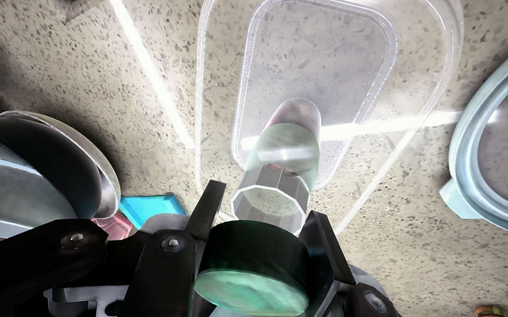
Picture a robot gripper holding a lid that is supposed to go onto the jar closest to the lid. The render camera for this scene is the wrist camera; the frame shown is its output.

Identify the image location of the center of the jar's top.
(266, 214)

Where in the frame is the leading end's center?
(255, 250)

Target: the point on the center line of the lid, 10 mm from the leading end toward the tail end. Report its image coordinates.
(251, 276)

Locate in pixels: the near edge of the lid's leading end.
(265, 221)

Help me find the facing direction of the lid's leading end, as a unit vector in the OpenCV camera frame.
[0.16, -0.64, 0.75]

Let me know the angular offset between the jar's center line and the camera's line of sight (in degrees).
51

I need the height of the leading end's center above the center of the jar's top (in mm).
18.8

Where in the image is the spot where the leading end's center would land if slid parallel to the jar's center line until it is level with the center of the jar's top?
(267, 214)

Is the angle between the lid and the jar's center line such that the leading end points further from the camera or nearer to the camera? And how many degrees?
3° nearer

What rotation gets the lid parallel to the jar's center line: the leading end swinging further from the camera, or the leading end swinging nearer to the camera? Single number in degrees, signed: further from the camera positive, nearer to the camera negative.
+3

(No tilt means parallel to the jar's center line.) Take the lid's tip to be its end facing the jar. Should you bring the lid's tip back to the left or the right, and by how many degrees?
The right, 8°

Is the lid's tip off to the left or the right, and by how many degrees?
The left, 8°

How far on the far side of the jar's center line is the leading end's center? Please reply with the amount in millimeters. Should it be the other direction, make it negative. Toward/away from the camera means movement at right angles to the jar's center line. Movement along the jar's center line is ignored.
-0.2

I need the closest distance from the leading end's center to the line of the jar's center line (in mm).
0.3
